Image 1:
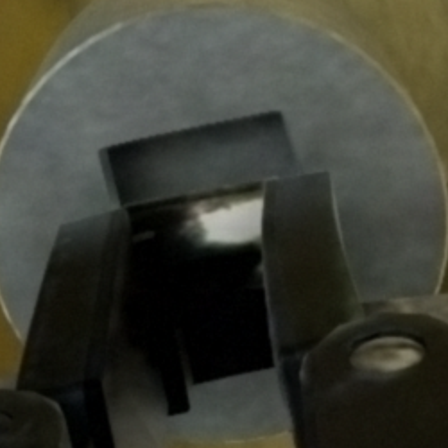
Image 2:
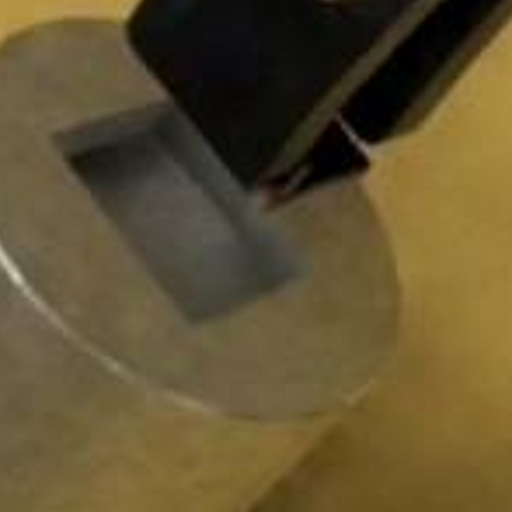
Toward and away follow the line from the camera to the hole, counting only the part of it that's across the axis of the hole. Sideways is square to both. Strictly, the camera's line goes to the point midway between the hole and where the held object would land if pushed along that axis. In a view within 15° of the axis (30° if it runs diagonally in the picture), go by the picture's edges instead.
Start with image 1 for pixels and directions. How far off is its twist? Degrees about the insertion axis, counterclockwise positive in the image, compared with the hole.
-2
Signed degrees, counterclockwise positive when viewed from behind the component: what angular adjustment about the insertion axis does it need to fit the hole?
+2
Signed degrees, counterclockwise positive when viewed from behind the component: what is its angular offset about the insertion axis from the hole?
-2
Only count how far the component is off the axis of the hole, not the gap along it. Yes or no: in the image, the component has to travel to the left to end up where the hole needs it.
Yes
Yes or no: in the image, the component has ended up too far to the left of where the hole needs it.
No
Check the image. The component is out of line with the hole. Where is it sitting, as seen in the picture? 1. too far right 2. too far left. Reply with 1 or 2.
1
